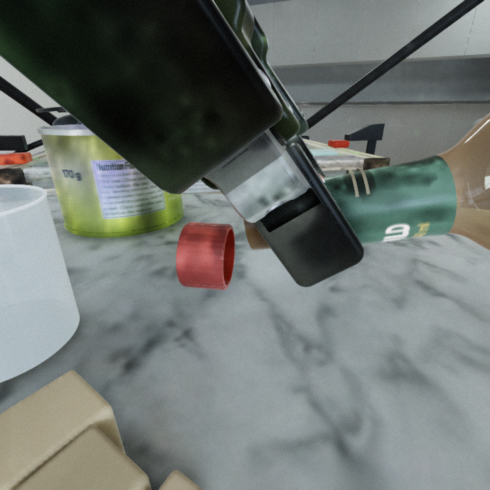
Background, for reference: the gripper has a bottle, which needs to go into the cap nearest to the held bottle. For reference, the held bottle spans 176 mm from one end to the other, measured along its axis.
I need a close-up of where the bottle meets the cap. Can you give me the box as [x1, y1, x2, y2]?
[210, 70, 490, 350]
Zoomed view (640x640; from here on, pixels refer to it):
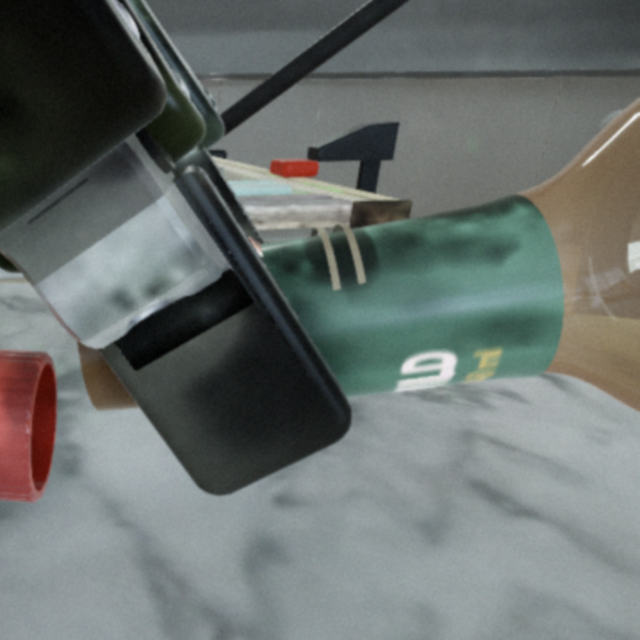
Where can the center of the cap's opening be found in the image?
[43, 427]
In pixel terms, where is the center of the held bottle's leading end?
[91, 350]
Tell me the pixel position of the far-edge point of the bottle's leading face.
[103, 353]
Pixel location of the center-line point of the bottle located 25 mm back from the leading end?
[258, 325]
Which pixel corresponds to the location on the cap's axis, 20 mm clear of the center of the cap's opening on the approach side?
[171, 435]
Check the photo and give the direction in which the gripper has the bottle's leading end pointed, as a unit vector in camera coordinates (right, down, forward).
[-0.96, 0.13, 0.23]
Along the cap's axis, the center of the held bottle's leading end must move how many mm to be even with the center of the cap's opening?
7 mm
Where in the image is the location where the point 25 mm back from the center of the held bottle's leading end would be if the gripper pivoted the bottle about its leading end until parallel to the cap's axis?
[258, 358]
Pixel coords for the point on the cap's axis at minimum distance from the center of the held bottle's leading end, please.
[88, 430]
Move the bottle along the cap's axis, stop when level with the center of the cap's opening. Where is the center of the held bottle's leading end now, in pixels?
[46, 348]
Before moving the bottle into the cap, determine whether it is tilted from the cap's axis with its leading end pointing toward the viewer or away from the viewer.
away
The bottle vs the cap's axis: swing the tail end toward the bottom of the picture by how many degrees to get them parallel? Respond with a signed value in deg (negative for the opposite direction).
+11
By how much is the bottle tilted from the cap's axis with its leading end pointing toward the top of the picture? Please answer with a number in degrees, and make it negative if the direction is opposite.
-11
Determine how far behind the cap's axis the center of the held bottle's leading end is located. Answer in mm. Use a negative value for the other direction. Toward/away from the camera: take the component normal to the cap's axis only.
-2
